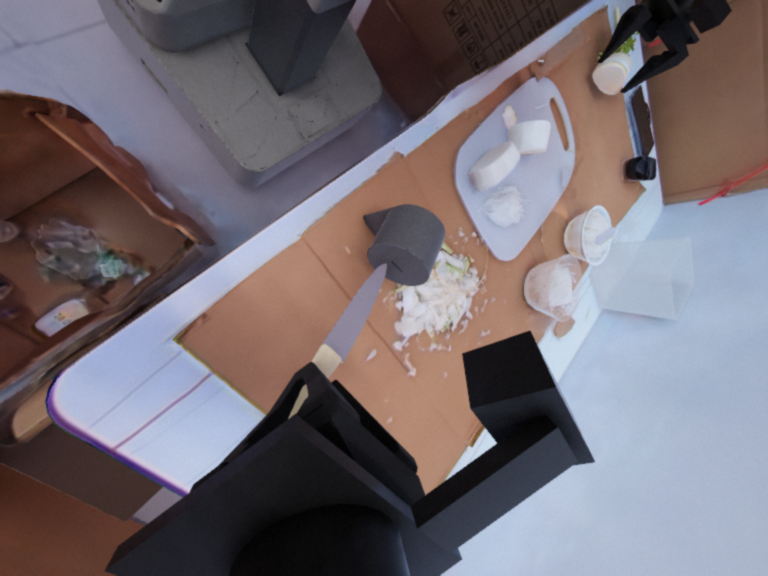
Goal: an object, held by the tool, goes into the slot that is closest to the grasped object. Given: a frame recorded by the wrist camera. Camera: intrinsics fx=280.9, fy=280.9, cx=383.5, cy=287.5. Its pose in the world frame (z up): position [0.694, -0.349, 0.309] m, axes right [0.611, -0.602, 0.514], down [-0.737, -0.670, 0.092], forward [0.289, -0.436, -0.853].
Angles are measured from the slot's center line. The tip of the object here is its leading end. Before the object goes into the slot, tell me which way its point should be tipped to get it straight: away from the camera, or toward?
Toward

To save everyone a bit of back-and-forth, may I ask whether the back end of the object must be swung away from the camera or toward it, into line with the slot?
Away

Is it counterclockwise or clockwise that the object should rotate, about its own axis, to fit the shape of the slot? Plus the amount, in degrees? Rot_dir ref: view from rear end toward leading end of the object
Unclear from this view: somewhere between 14° clockwise and 14° counterclockwise. I'd look again from closer, or from another side.

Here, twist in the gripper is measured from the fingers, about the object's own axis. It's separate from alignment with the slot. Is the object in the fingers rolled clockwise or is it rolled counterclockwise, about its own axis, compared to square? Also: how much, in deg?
Unclear from this view: probably between 10° clockwise and 18° counterclockwise. I'd look again from closer, or from another side.

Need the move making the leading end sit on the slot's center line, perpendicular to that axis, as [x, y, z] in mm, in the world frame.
[2.2, -9.8, 3.8]
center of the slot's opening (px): (397, 266)
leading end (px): (386, 263)
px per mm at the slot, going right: 1.0
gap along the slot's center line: 3.4 mm

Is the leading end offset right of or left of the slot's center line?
left

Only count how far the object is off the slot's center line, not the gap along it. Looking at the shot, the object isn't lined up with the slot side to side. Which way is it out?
Left
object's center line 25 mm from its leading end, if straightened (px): (375, 285)
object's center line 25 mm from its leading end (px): (375, 281)

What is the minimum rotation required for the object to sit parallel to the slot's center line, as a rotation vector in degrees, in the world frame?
[3, -9, 8]

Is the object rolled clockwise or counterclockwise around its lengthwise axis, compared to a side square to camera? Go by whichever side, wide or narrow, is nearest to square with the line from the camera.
clockwise
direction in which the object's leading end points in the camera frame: [0.39, -0.69, 0.62]
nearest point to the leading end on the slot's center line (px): (395, 269)
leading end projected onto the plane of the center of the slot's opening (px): (387, 261)

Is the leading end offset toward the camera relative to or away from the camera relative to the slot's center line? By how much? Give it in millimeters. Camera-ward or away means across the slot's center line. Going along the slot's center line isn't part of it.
1.7 mm toward

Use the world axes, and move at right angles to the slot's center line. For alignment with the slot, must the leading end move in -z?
no
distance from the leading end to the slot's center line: 10.7 mm
